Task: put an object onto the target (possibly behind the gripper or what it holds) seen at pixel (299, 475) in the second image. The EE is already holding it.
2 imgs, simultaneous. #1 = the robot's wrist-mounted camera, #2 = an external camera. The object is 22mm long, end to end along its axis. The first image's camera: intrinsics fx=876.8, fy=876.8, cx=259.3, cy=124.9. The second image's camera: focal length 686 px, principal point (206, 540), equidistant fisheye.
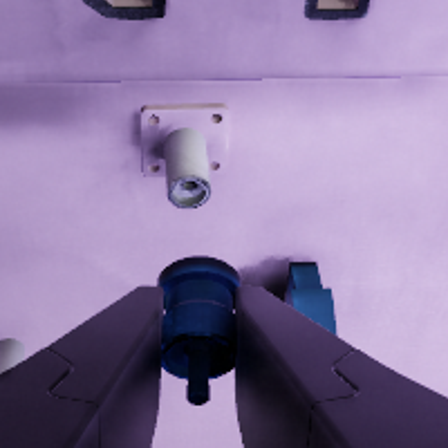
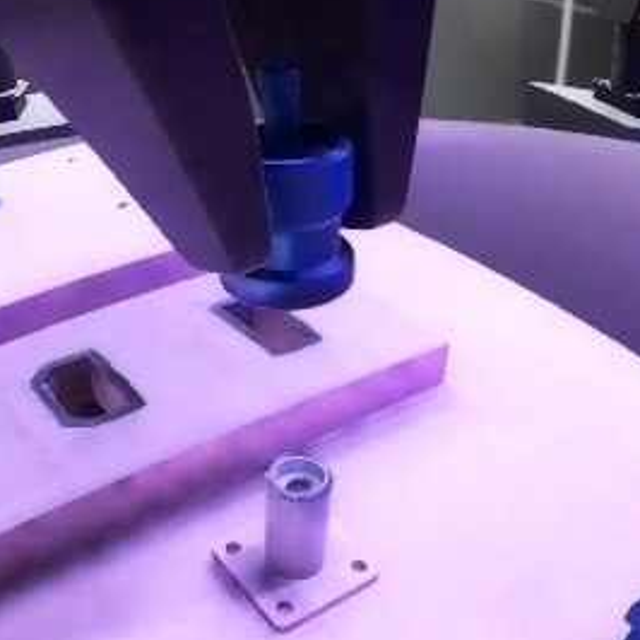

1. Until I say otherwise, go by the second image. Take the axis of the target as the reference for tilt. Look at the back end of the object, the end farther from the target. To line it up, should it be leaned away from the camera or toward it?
Away

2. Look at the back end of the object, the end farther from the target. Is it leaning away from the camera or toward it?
Toward it

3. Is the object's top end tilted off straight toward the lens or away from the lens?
Toward the lens, 5 degrees.

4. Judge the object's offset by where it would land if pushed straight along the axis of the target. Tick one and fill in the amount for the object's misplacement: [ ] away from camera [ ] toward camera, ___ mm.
Away from camera, 3 mm

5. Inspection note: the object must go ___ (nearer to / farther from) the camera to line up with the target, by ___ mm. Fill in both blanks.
Nearer to, 3 mm

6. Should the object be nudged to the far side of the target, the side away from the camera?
No

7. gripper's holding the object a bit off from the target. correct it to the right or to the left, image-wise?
to the right
